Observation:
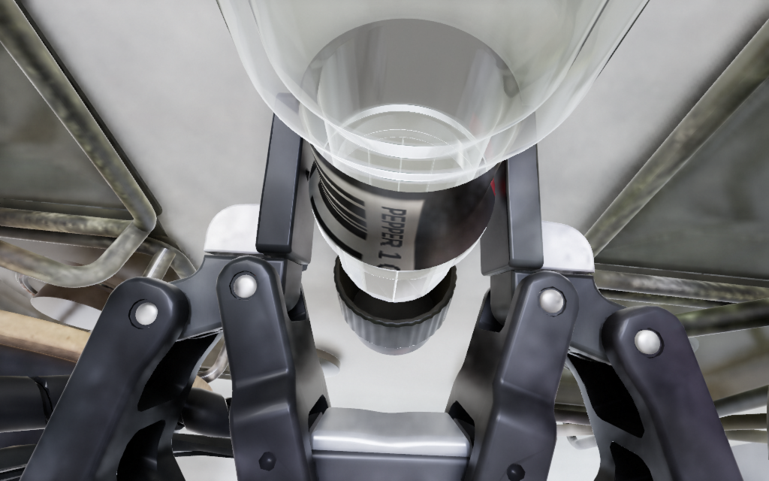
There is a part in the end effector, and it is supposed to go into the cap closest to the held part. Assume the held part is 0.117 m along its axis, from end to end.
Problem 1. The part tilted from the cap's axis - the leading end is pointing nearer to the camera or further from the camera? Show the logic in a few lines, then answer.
If it were straight, the part would be seen about 35° from end-on
It's seen about 22° from end-on
Its back end leans 35 - 22 = 13° nearer to the camera, so its leading end points further from the camera
So: further
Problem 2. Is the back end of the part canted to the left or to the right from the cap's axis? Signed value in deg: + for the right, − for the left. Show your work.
Leading end at [395, 249]
50 mm back along its center line: [404, 162]
If it were straight, that would be at [401, 123]
The difference has a component of 4.4 px to the right
At about 4.58 px/mm, that's 4.4 / 4.58 = 1.0 mm
Its back end leans asin(1.0 / 50) = 1° that way, so its leading end points to the left
So: 1
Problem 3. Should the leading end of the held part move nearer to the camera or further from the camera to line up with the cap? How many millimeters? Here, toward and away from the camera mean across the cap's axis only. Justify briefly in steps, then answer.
Leading end at [395, 249], cap at [395, 267]
Gap along the axis ≈ 7.4 mm
Pushed straight in, it lands at [395, 261]
Its miss has a component of 6.7 px further from the camera
Scale that way ≈ 2.4 px/mm
Offset = 6.7 / 2.4 = 2.8 mm
So: nearer, 2.8 mm
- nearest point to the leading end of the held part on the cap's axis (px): [395, 256]
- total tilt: 13°
